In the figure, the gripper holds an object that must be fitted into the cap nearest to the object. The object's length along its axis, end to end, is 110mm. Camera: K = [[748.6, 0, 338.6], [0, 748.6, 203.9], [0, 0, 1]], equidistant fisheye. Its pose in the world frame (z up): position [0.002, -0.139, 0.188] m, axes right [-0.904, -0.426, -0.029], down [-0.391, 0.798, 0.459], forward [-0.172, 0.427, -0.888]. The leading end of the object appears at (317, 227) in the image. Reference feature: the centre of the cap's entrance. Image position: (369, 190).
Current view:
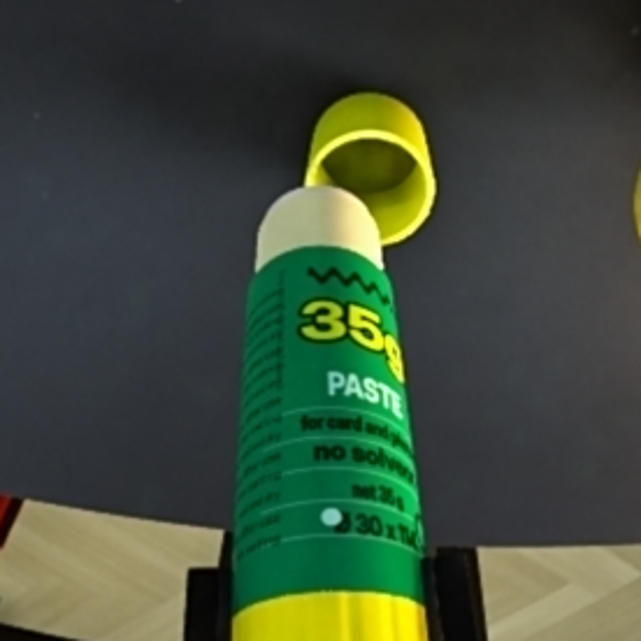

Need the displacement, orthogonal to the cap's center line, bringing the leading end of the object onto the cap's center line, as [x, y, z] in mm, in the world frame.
[-8.5, -9.8, 0.0]
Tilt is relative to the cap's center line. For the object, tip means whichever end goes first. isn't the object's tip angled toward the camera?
yes
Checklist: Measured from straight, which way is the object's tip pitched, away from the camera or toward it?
The tip is pitched 9.9° toward the camera.
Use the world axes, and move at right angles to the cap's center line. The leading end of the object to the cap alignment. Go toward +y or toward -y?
-y
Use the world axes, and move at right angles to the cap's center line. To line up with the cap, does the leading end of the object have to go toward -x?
yes
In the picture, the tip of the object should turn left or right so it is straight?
right
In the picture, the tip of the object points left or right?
left
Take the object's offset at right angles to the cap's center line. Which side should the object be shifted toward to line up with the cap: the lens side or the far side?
the lens side
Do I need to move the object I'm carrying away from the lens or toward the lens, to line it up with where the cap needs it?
I need to move it toward the lens.
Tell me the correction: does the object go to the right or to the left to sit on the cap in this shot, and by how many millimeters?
To the right, 11.6 millimeters
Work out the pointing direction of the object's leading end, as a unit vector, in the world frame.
[0.14, -0.13, -0.98]
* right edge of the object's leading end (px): (371, 227)
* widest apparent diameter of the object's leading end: 107 px
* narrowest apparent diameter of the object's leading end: 83 px
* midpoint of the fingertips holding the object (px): (331, 586)
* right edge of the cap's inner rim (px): (427, 193)
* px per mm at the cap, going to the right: 4.2
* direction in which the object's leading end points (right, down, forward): [-0.04, -0.61, 0.79]
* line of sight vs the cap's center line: 26.3°
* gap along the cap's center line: 8.8 mm
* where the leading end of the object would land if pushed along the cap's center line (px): (319, 209)
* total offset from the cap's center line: 13.0 mm
